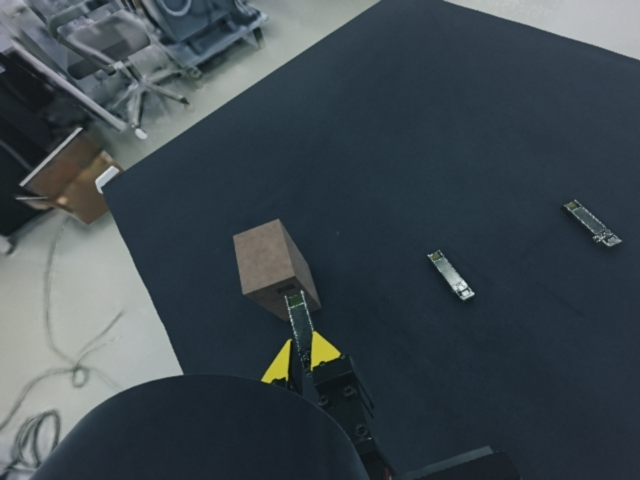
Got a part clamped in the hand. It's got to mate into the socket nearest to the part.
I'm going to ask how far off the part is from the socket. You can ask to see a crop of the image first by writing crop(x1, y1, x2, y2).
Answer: crop(200, 240, 360, 400)
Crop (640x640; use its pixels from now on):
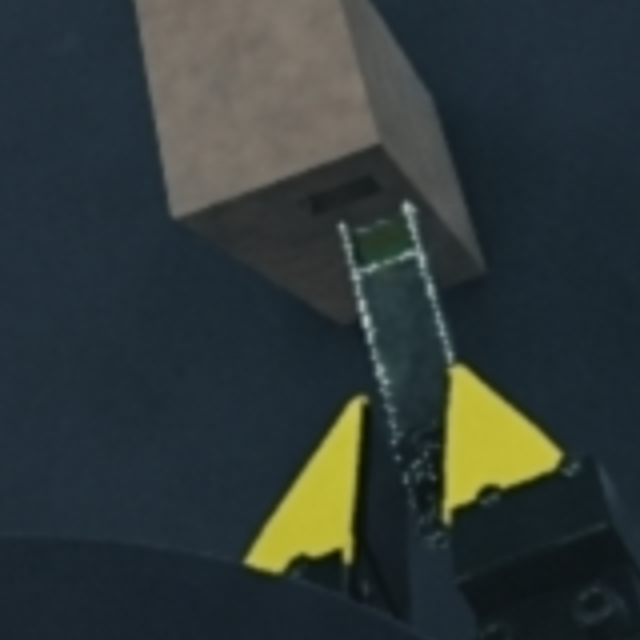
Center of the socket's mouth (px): (341, 195)
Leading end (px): (378, 217)
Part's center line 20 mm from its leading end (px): (406, 318)
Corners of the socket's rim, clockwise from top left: (296, 201), (370, 174), (384, 190), (314, 216)
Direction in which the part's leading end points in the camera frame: [-0.29, -0.80, 0.53]
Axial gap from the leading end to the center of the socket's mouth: 13 mm
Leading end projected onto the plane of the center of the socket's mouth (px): (362, 156)
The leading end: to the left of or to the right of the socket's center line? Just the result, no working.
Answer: Right
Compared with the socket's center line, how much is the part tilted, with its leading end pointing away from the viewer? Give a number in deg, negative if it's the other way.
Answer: 3
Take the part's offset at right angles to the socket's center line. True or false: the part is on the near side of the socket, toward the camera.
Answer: True
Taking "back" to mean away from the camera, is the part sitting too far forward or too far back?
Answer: too far forward
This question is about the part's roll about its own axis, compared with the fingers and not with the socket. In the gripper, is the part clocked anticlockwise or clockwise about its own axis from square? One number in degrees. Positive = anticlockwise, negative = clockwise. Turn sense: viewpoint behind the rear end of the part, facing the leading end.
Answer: -3
